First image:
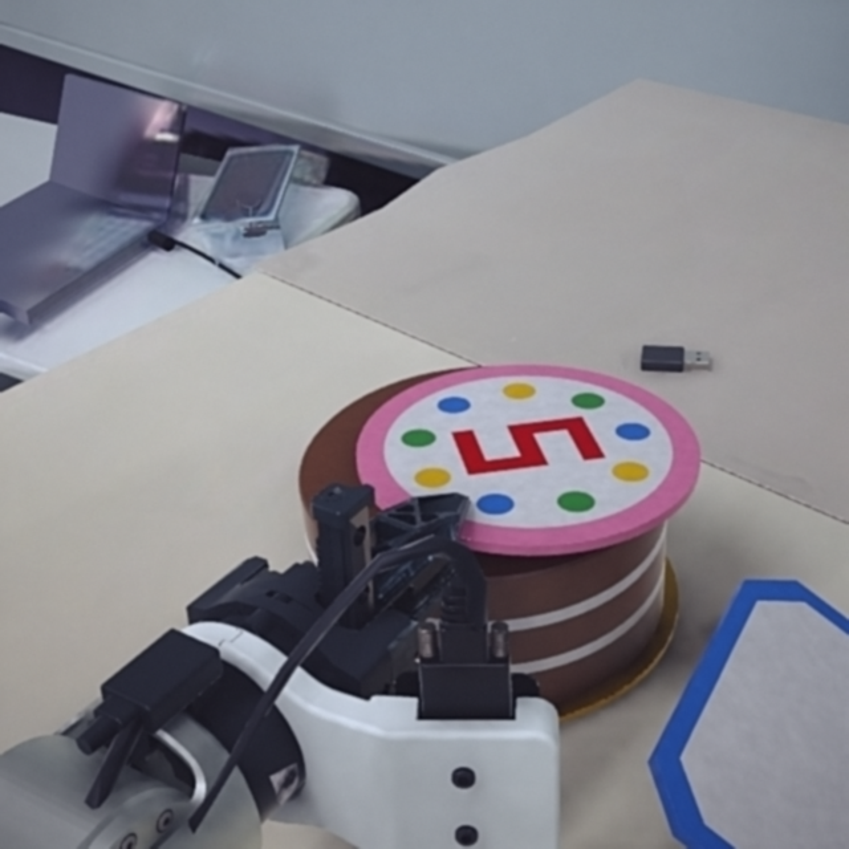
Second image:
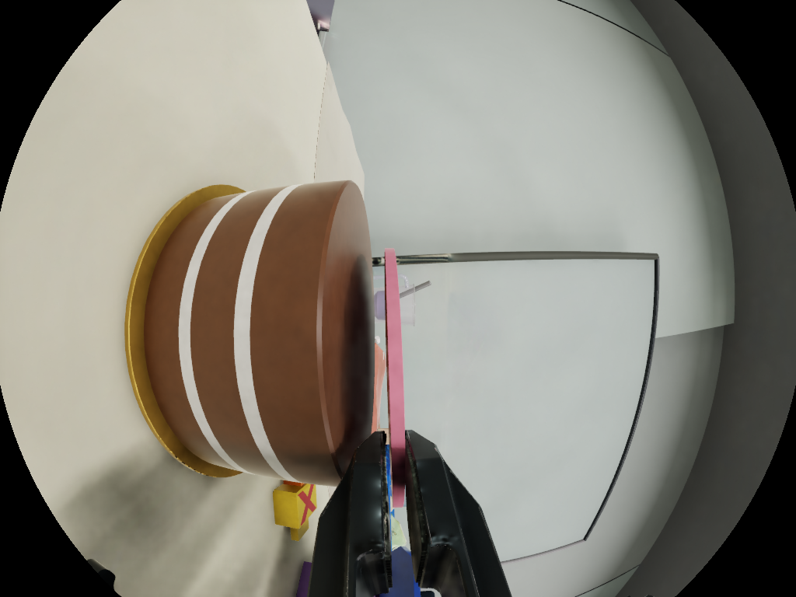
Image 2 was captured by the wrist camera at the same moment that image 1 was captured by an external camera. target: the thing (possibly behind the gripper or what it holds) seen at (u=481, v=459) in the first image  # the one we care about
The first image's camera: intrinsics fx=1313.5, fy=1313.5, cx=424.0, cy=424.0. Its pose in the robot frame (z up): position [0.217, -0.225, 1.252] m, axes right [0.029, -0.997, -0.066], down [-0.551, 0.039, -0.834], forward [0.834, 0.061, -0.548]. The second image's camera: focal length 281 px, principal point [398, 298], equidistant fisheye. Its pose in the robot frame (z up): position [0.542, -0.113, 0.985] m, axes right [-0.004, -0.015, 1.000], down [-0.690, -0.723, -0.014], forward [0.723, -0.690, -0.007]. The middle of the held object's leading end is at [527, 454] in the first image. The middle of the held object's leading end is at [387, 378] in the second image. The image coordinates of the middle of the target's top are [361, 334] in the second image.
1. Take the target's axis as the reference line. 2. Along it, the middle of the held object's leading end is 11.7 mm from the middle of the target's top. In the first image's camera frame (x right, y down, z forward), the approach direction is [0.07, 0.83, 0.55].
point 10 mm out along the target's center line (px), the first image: [480, 437]
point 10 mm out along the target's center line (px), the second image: [382, 334]
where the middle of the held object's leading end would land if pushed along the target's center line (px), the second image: [363, 377]
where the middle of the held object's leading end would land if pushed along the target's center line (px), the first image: [527, 480]
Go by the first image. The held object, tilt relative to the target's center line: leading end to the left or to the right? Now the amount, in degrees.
left, 2°
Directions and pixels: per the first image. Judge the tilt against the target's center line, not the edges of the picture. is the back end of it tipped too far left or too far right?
right
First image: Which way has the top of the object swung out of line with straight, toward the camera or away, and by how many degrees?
Away from the camera, 3°
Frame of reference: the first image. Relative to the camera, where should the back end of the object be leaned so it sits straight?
Toward the camera
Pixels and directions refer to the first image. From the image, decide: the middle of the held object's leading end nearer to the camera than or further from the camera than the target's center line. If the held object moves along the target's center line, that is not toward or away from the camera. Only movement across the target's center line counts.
nearer
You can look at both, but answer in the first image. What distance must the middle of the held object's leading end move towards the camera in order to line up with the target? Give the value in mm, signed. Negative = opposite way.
-14.3
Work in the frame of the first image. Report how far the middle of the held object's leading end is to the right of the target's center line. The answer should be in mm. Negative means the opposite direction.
16.8
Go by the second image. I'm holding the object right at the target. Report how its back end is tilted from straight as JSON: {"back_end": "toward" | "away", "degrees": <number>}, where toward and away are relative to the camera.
{"back_end": "away", "degrees": 3}
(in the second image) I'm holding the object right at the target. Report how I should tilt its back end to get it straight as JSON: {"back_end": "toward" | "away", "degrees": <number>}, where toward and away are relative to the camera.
{"back_end": "toward", "degrees": 3}
